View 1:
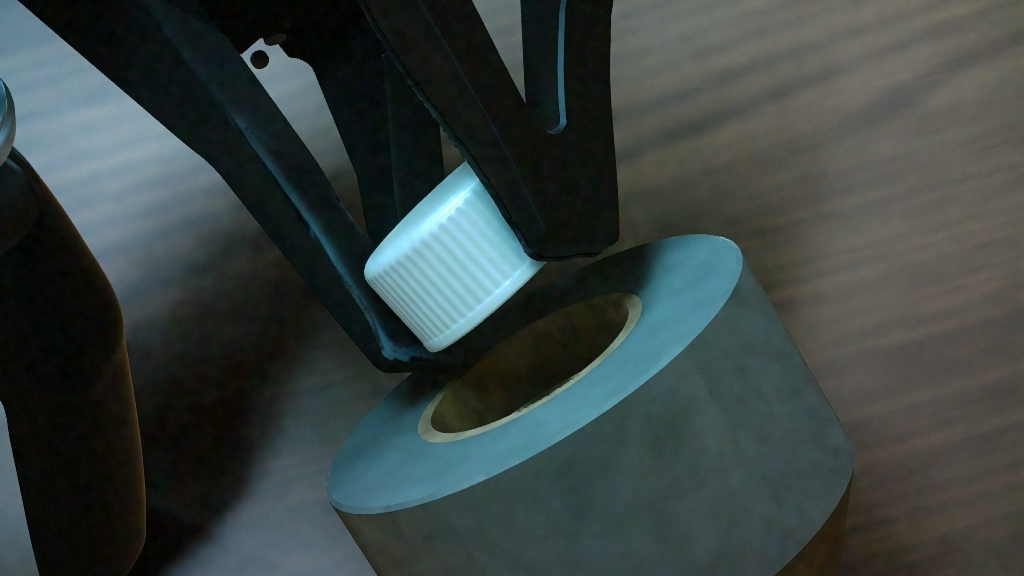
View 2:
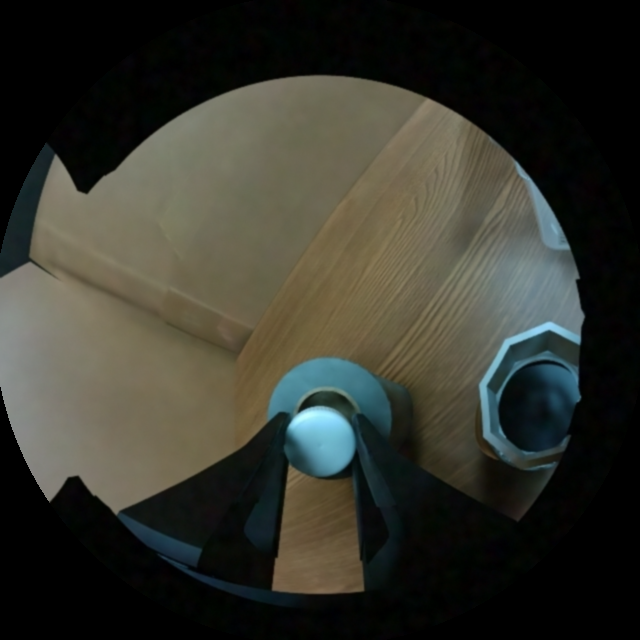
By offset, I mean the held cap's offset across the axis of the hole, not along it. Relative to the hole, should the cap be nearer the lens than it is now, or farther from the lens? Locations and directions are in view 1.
Nearer

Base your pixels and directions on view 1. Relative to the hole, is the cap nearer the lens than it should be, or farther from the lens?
Farther

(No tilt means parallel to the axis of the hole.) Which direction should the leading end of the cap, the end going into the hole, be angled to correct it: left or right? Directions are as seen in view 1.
left

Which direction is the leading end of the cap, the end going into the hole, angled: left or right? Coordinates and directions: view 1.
right

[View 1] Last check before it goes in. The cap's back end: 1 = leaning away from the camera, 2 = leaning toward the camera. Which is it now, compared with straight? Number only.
1

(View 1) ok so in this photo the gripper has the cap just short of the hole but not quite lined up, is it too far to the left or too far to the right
too far to the right

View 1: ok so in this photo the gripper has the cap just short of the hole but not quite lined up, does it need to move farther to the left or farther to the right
farther to the left
